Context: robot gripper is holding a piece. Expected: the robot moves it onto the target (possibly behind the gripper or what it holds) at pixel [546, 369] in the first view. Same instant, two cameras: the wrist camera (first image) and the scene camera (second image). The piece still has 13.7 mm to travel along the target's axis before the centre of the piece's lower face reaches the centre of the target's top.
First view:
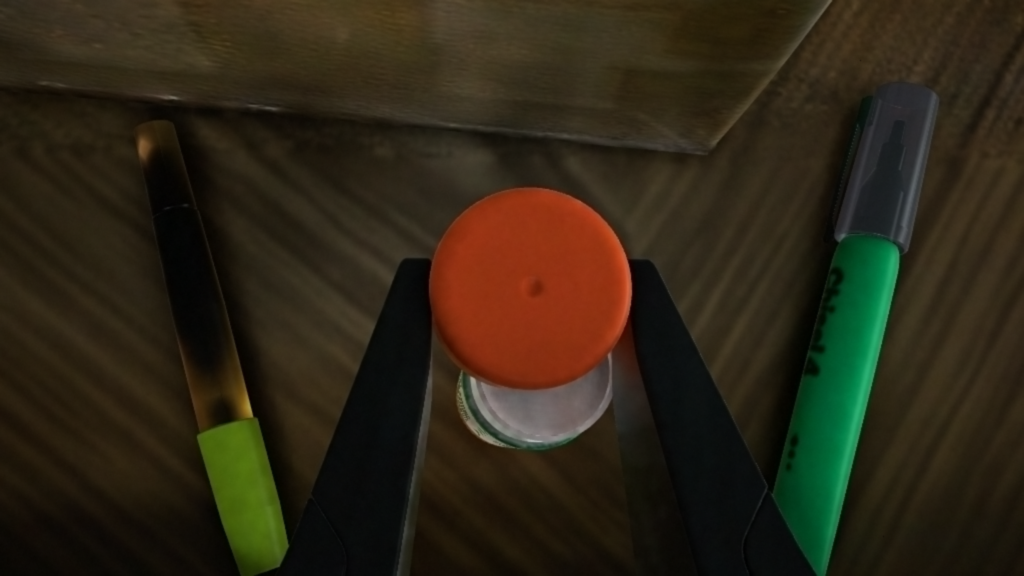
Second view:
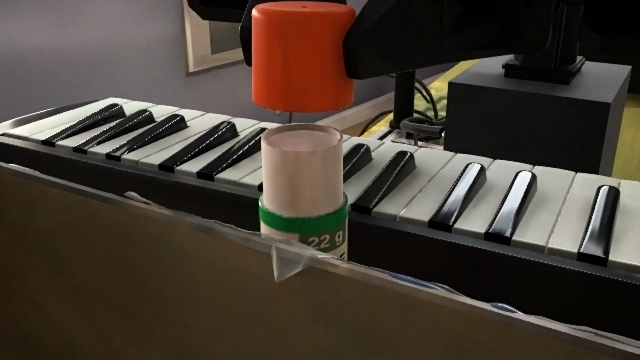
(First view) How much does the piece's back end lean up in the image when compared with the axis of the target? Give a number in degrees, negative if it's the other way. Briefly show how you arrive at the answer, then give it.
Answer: Leading end at x=517, y=301
20 mm back along its center line: x=530, y=289
If it were straight, that would be at x=530, y=279
The difference has a component of 9.5 px down in the image
At about 7.8 px/mm, that's 9.5 / 7.8 = 1.2 mm
Its back end leans asin(1.2 / 20) = 3° that way, so its leading end points up in the image
Answer: -3

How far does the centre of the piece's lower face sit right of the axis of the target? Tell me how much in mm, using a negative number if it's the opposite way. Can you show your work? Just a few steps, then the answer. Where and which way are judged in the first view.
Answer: Leading end at x=517, y=301, target at x=546, y=369
Gap along the axis ≈ 13.7 mm
Pushed straight on, it lands at x=511, y=313
Its miss has a component of 35.0 px left
Scale that way ≈ 6.23 px/mm
Offset = 35.0 / 6.23 = 5.6 mm
Answer: -5.6

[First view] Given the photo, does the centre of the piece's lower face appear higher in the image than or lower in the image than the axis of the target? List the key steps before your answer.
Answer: Leading end at x=517, y=301, target at x=546, y=369
Gap along the axis ≈ 13.7 mm
Pushed straight on, it lands at x=511, y=313
Its miss has a component of 55.7 px up in the image
Scale that way ≈ 6.24 px/mm
Offset = 55.7 / 6.24 = 8.9 mm
Answer: higher
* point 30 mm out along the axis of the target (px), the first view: x=570, y=352
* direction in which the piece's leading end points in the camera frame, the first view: [-0.07, 0.09, 0.99]
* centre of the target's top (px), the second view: x=302, y=136
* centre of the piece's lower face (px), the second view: x=303, y=99
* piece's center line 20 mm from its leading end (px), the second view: x=304, y=20
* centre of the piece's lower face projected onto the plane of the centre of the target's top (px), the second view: x=304, y=149

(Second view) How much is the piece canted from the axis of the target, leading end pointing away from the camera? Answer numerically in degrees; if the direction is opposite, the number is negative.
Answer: -3
